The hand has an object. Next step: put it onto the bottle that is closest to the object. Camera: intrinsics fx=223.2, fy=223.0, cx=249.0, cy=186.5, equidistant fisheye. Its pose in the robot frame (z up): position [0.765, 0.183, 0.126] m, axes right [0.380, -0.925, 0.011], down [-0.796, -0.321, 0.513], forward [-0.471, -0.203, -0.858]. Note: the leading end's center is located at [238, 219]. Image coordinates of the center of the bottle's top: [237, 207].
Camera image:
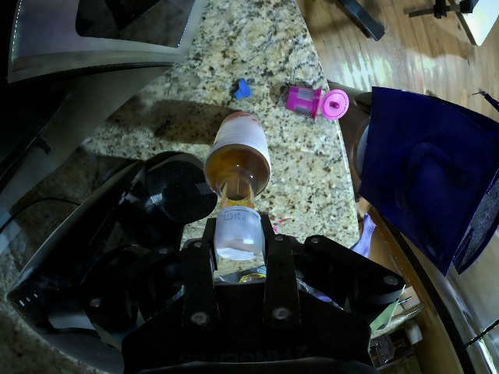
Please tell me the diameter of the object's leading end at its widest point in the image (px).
44

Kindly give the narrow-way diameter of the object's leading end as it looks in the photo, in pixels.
26

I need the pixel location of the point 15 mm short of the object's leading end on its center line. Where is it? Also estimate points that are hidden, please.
[238, 238]

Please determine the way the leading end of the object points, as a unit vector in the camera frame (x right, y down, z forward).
[-0.01, -0.72, 0.69]

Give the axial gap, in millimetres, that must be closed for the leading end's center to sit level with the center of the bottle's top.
15.9 mm

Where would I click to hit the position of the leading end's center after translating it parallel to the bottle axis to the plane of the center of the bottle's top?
[239, 206]

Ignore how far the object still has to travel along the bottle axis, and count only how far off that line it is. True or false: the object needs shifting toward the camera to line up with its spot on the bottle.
False

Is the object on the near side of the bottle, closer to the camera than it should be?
Yes

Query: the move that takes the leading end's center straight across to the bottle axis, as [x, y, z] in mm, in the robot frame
[-1.9, 0.9, 0.0]

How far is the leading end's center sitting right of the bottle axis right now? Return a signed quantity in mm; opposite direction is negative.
1.5

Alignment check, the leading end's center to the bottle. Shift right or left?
left

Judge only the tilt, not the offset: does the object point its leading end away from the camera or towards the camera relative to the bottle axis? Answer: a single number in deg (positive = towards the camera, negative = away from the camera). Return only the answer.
15

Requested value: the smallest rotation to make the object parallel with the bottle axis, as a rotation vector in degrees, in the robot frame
[-6, 14, 0]

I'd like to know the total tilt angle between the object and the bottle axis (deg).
15
